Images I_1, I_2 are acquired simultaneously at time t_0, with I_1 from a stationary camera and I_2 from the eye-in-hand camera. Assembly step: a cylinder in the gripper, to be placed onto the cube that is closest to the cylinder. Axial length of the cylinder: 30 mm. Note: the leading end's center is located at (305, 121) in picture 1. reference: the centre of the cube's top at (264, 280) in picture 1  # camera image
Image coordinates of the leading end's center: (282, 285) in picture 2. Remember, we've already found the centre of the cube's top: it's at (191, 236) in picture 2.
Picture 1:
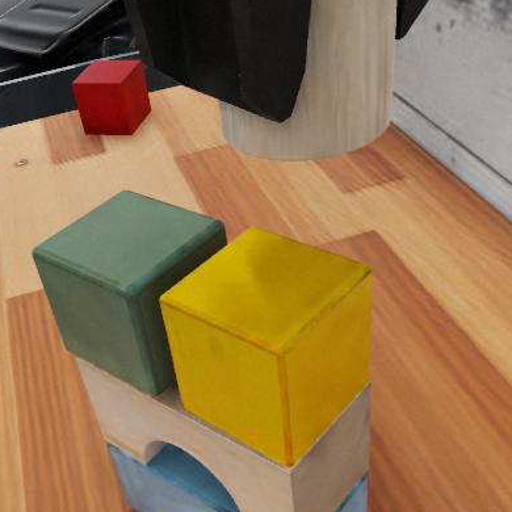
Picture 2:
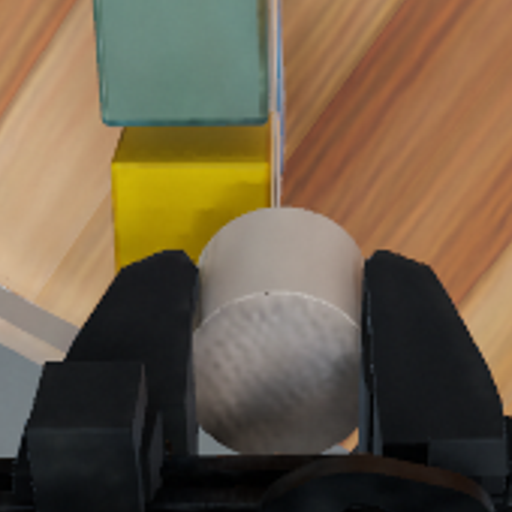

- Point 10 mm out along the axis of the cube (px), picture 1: (259, 232)
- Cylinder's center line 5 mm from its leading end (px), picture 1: (304, 92)
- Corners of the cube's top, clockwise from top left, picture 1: (154, 297), (251, 221), (375, 263), (281, 354)
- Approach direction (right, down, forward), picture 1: [0.13, 0.73, 0.67]
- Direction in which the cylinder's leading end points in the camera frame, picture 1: [0.12, 0.73, 0.67]
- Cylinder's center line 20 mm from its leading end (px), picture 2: (280, 345)
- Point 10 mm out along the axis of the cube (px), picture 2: (187, 261)
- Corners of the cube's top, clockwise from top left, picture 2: (107, 162), (270, 164), (271, 306), (115, 306)
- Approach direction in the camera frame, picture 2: [-0.05, -0.42, 0.90]
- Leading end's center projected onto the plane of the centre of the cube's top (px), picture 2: (284, 228)
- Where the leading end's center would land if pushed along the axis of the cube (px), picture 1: (310, 232)
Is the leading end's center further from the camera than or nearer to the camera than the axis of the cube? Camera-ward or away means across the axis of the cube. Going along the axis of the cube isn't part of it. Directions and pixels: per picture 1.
Further
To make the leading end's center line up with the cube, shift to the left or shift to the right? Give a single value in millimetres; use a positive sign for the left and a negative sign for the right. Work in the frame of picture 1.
8.9
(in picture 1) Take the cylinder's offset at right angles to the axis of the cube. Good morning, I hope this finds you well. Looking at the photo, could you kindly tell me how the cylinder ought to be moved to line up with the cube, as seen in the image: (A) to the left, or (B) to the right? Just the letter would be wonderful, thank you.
A
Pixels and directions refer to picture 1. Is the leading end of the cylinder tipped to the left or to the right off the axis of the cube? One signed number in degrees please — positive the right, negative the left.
0
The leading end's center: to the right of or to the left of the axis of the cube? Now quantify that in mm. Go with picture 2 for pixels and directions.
Right, 16.2 mm
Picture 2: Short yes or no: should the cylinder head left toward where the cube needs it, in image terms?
Yes
